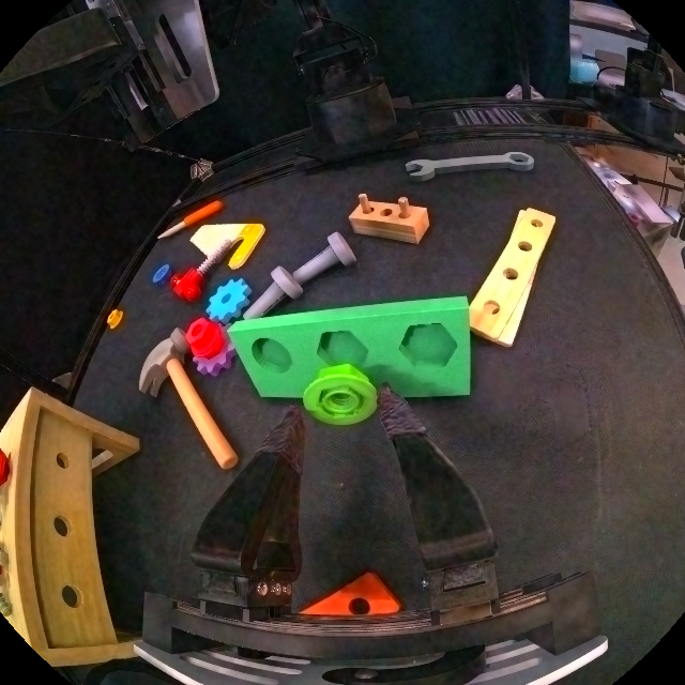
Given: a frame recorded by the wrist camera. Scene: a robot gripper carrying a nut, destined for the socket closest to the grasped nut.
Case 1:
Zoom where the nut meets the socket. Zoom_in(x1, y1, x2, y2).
zoom_in(300, 300, 430, 430)
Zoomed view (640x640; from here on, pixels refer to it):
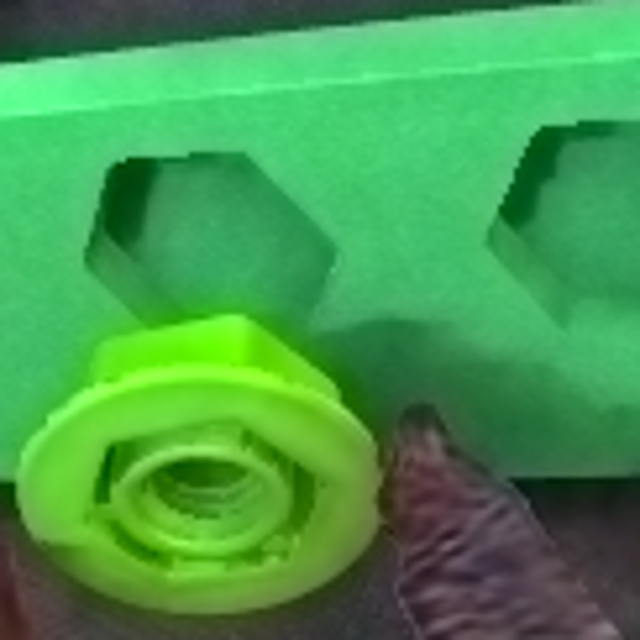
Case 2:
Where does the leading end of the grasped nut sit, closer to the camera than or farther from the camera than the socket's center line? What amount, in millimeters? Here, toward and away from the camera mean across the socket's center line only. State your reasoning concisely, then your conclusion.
Leading end at (203, 412), socket at (208, 258)
Gap along the axis ≈ 28.7 mm
Pushed straight in, it lands at (268, 241)
Its miss has a component of 38.3 px closer to the camera
Scale that way ≈ 6.71 px/mm
Offset = 38.3 / 6.71 = 5.7 mm
Answer: Closer, 5.7 mm
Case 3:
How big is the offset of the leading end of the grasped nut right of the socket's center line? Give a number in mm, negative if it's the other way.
5.7
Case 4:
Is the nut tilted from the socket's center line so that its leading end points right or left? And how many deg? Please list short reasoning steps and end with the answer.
Leading end at (203, 412)
10 mm back along its center line: (202, 487)
If it were straight, that would be at (176, 483)
The difference has a component of 25.7 px right
At about 10.63 px/mm, that's 25.7 / 10.63 = 2.4 mm
Its rear end leans asin(2.4 / 10) = 14° that way, so its leading end points left
Answer: Left, 14°
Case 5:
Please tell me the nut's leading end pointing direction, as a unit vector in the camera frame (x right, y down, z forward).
[0.01, -0.61, 0.80]
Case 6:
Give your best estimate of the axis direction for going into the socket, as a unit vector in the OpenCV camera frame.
[0.25, -0.57, 0.78]
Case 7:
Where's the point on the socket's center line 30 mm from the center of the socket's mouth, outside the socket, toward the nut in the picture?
(132, 435)
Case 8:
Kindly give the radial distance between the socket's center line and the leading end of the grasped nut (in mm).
8.1 mm
